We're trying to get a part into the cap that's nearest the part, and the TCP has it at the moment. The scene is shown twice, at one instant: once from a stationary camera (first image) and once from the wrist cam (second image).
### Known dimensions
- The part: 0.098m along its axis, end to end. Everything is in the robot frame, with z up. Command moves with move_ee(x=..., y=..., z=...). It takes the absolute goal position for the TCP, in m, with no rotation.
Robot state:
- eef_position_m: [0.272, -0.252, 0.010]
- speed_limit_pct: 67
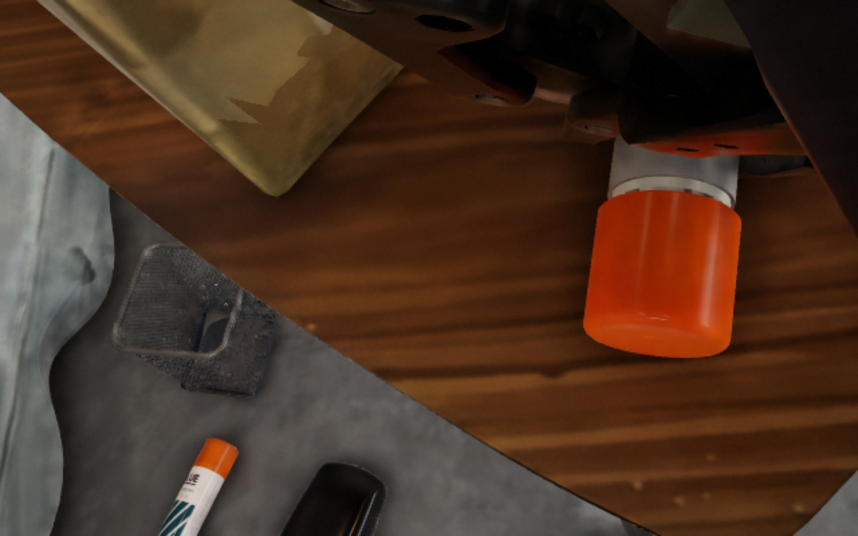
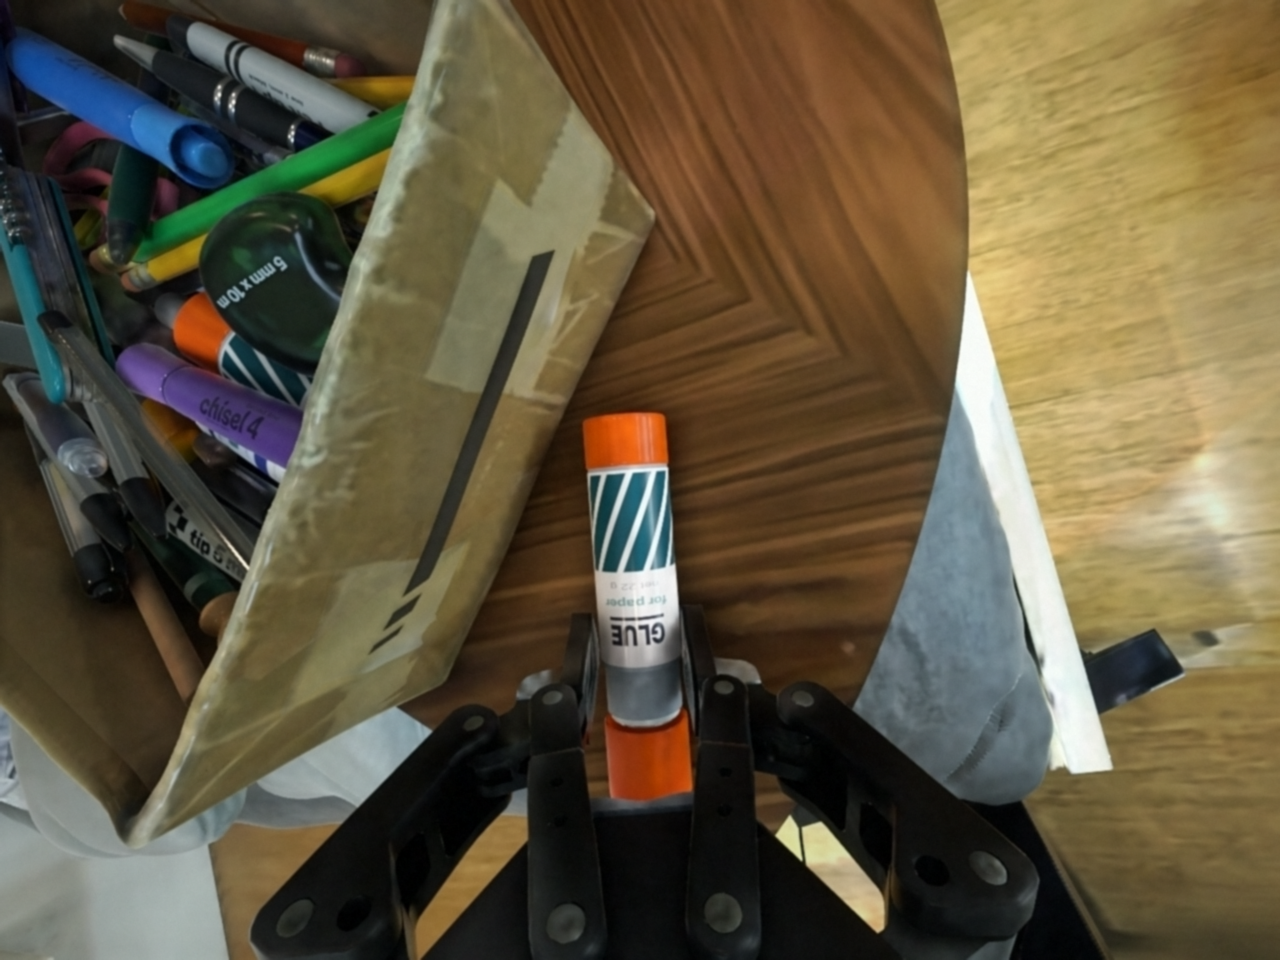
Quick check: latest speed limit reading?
67%
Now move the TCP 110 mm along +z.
move_ee(x=0.272, y=-0.252, z=0.120)
